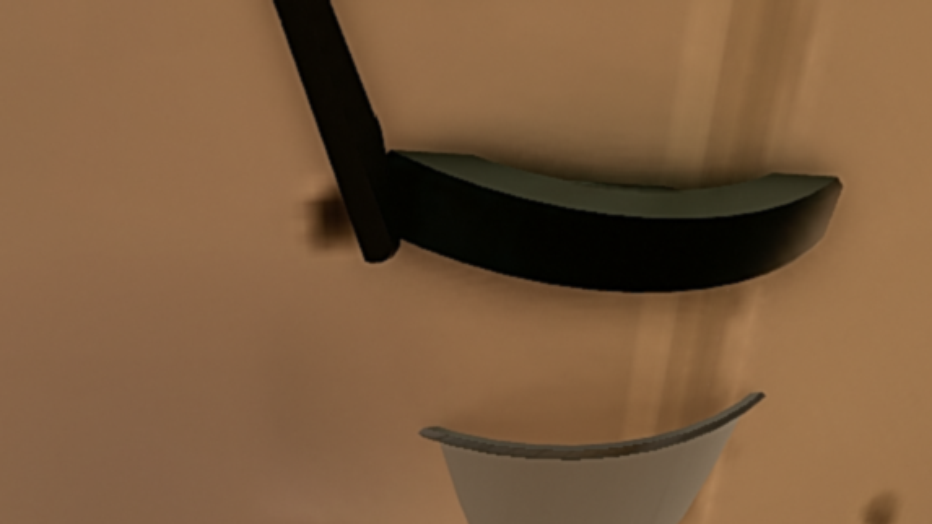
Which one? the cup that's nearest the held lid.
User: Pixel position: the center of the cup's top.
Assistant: (541,275)
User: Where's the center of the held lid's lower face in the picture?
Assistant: (549,92)
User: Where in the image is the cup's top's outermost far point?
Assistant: (551,153)
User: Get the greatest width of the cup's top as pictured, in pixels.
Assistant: 533 px
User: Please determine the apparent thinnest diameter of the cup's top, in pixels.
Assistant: 298 px
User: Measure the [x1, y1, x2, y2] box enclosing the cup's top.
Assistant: [270, 151, 802, 452]
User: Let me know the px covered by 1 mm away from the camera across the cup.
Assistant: 3.8
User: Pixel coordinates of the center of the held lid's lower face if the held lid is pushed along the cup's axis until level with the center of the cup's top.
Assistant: (533,276)
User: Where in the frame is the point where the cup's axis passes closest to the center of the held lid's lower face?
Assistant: (557,91)
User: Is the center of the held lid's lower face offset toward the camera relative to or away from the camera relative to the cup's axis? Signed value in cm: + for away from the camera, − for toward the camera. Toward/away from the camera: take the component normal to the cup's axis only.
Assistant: -0.1
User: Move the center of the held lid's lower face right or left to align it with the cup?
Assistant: Right
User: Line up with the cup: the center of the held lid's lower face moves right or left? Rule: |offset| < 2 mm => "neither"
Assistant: neither
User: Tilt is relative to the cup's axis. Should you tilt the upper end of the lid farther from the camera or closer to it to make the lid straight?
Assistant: farther
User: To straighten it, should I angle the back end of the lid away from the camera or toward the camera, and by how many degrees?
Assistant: Away from the camera, 4 degrees
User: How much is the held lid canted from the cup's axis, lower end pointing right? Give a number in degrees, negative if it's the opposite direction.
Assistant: -8
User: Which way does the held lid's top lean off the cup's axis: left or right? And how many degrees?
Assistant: Right, 8°
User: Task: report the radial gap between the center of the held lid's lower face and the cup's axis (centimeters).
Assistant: 0.1 cm
